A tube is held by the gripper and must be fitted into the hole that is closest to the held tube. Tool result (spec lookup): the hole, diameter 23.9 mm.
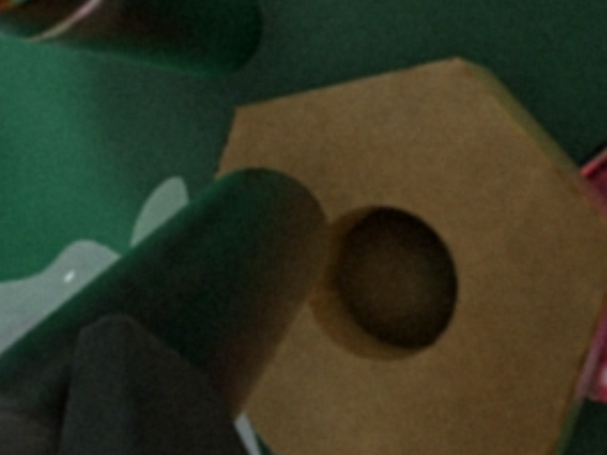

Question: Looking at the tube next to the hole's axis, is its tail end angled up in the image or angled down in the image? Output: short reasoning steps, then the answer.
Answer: Leading end at (259, 236)
30 mm back along its center line: (212, 291)
If it were straight, that would be at (169, 247)
The difference has a component of 51.9 px down in the image
At about 8.53 px/mm, that's 51.9 / 8.53 = 6.1 mm
Its tail end leans asin(6.1 / 30) = 12° that way, so its leading end points up in the image
So: down

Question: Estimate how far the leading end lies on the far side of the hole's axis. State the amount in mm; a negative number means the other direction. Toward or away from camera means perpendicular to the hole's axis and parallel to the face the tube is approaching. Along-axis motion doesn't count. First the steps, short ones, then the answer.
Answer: Leading end at (259, 236), hole at (379, 283)
Gap along the axis ≈ 26.8 mm
Pushed straight in, it lands at (320, 229)
Its miss has a component of 46.2 px away from the camera
Scale that way ≈ 6.19 px/mm
Offset = 46.2 / 6.19 = 7.5 mm
So: 7.5

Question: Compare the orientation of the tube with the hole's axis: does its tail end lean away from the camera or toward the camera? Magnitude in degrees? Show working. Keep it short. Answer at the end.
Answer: Leading end at (259, 236)
30 mm back along its center line: (212, 291)
If it were straight, that would be at (169, 247)
The difference has a component of 30.4 px toward the camera
At about 7.73 px/mm, that's 30.4 / 7.73 = 3.9 mm
Its tail end leans asin(3.9 / 30) = 7° that way, so its leading end points away from the camera
So: toward, 7°

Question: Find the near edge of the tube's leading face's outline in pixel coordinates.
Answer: (328, 220)

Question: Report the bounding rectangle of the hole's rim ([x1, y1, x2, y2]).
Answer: [304, 205, 457, 361]

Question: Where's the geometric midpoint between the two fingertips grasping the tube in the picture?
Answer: (26, 398)

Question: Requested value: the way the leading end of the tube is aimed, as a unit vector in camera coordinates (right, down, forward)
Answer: [0.29, -0.14, 0.95]
